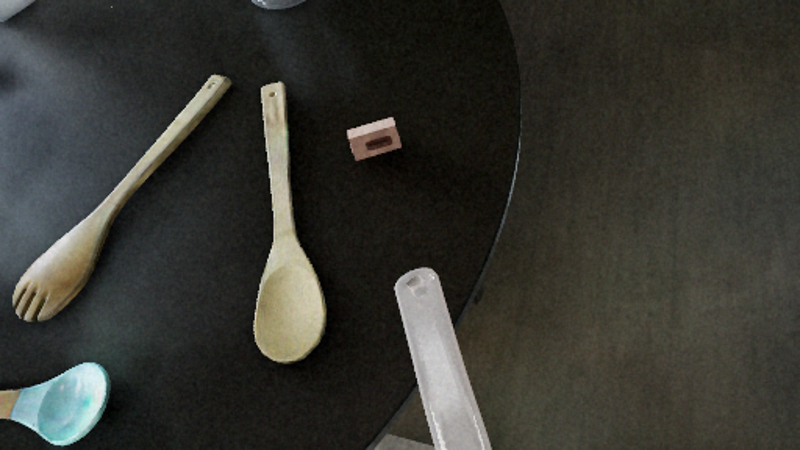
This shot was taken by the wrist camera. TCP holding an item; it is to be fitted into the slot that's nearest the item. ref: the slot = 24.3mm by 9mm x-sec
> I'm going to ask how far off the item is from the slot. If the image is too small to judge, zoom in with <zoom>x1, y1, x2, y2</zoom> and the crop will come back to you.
<zoom>260, 60, 590, 390</zoom>
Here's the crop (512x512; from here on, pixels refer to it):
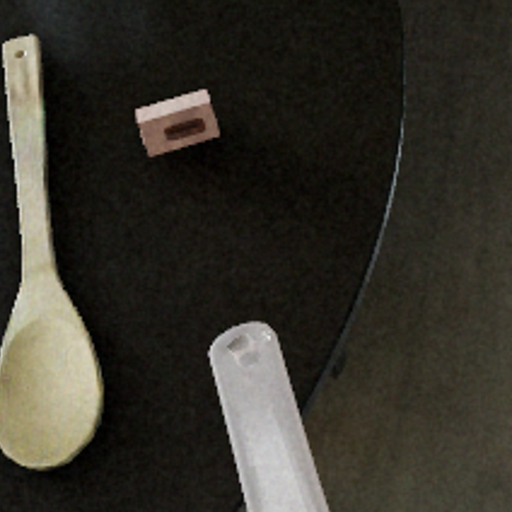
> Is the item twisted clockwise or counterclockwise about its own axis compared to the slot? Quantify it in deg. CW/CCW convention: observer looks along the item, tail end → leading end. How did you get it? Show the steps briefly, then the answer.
Across its leading end, its midline runs from (222, 338) to (254, 324)
Matched to the slot, that would run from (221, 336) to (255, 326)
So it's rolled about 8° counterclockwise
Answer: Counterclockwise, 8°
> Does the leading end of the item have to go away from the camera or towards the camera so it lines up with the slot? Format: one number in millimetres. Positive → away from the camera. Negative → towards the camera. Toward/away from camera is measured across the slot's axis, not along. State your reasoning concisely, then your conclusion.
Leading end at (238, 331), slot at (184, 129)
Gap along the axis ≈ 234.1 mm
Pushed straight in, it lands at (183, 129)
Its miss has a component of 0.3 px towards the camera
Scale that way ≈ 1.7 px/mm
Offset = 0.3 / 1.7 = 0.2 mm
Answer: 0.2
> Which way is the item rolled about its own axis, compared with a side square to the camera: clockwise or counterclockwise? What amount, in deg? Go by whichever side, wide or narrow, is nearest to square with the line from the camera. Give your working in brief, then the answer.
Across its leading end, its midline runs from (222, 338) to (254, 324)
Square to the camera, that would run from (221, 336) to (255, 326)
So it's rolled about 8° counterclockwise
Answer: Counterclockwise, 8°
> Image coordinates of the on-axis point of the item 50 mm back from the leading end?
(266, 426)
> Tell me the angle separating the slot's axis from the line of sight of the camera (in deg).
16°
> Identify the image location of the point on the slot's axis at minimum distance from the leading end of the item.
(240, 331)
